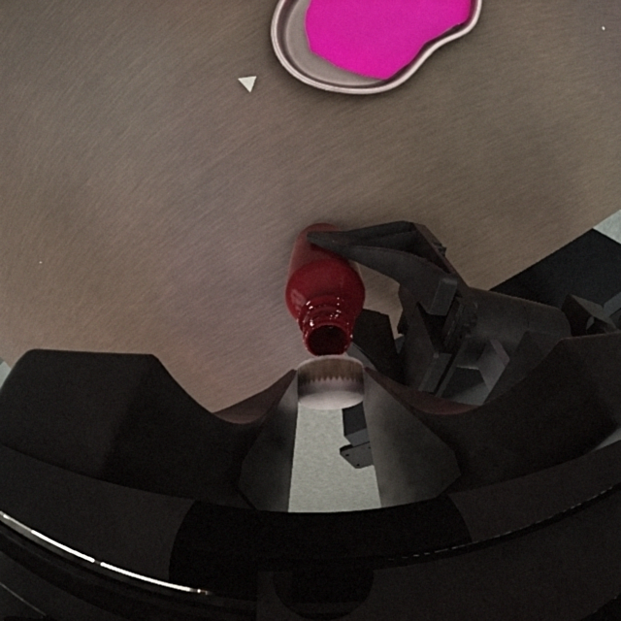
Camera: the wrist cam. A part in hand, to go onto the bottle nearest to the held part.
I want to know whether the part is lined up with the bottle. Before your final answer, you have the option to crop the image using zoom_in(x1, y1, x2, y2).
zoom_in(230, 260, 400, 430)
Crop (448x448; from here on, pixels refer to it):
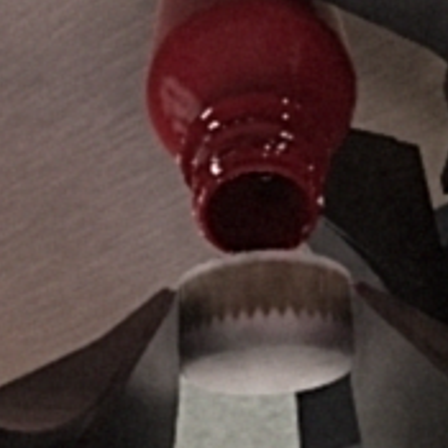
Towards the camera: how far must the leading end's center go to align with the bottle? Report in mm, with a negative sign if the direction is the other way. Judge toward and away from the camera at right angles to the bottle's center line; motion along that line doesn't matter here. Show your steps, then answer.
Leading end at [263, 287], bottle at [258, 215]
Gap along the axis ≈ 27.3 mm
Pushed straight on, it lands at [258, 194]
Its miss has a component of 20.8 px nearer to the camera
Scale that way ≈ 4.02 px/mm
Offset = 20.8 / 4.02 = 5.2 mm
Answer: -5.2
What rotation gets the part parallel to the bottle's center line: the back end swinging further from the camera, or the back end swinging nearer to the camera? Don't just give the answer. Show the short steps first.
Leading end at [263, 287]
10 mm back along its center line: [266, 342]
If it were straight, that would be at [265, 329]
The difference has a component of 17.5 px further from the camera
At about 4.22 px/mm, that's 17.5 / 4.22 = 4.1 mm
Its back end leans asin(4.1 / 10) = 24° that way, so its leading end points nearer to the camera
Answer: Nearer
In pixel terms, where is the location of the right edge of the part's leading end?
[351, 281]
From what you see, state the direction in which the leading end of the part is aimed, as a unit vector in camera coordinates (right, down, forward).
[-0.03, -0.83, 0.56]
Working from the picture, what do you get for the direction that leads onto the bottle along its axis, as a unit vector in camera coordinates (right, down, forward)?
[0.01, -0.53, 0.85]
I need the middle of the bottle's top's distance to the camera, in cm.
16.5 cm
